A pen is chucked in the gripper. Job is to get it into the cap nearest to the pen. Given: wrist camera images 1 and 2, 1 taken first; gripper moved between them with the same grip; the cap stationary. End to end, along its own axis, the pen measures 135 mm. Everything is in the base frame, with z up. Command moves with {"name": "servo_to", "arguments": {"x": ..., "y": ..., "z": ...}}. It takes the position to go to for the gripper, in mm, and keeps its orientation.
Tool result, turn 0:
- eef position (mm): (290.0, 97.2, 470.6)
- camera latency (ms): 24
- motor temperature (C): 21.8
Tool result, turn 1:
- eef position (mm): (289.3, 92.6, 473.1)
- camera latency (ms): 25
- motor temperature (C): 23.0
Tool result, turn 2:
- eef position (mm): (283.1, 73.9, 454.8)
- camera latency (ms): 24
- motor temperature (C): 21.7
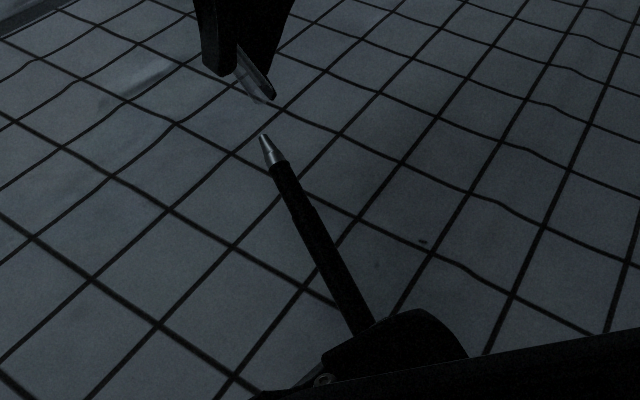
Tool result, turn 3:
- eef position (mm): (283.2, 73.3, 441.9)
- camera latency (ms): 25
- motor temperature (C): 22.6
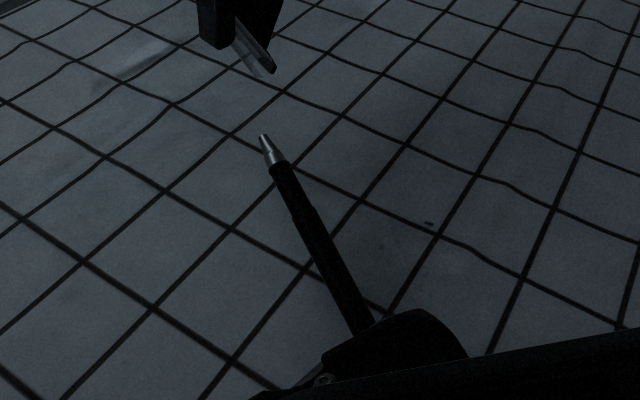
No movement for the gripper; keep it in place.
{"name": "servo_to", "arguments": {"x": 283.2, "y": 73.3, "z": 441.9}}
